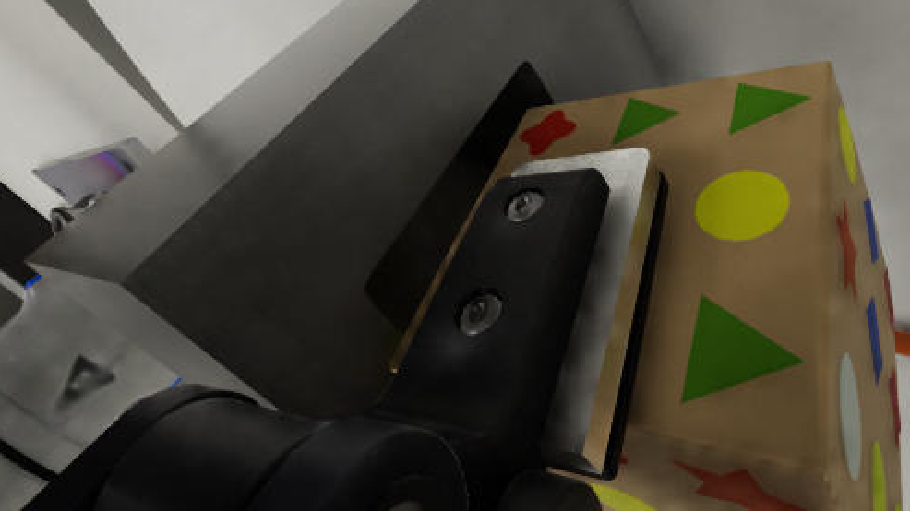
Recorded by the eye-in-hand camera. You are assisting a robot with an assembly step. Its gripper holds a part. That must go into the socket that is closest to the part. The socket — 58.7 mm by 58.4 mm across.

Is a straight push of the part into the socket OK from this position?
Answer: No. Twist the part 2° clockwise, as seen from its tail end. Shift the part 9 mm up in the image. Then guide it straight in.

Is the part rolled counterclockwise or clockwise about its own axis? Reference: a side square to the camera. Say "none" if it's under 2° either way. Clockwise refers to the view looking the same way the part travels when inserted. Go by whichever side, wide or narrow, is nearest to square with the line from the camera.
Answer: Clockwise

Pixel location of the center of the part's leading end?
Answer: (538, 303)

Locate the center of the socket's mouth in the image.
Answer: (535, 256)

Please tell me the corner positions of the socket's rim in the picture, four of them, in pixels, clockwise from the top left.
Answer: (526, 55), (633, 238), (544, 481), (358, 289)

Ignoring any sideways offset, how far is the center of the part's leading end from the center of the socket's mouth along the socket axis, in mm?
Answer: 2 mm

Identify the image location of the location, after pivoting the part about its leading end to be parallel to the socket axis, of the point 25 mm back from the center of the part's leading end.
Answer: (659, 318)

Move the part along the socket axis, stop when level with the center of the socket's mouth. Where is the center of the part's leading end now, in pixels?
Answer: (530, 302)
